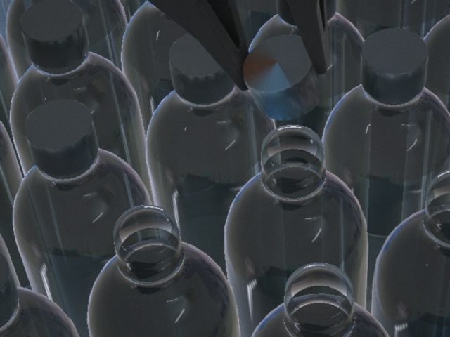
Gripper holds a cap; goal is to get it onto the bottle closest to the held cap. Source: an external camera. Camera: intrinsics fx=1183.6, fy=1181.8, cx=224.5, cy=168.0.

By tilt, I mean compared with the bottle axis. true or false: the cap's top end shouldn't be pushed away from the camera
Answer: false
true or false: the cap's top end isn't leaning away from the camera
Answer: true
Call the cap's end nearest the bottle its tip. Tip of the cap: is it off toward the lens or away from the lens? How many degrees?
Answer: Away from the lens, 3°
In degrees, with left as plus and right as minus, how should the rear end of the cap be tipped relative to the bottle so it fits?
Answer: -16°
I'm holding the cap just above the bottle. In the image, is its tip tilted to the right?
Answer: Yes
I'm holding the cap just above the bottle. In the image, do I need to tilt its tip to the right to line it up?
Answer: No
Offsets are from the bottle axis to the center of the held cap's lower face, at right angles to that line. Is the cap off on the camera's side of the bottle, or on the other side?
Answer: the other side
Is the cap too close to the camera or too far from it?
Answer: Too far
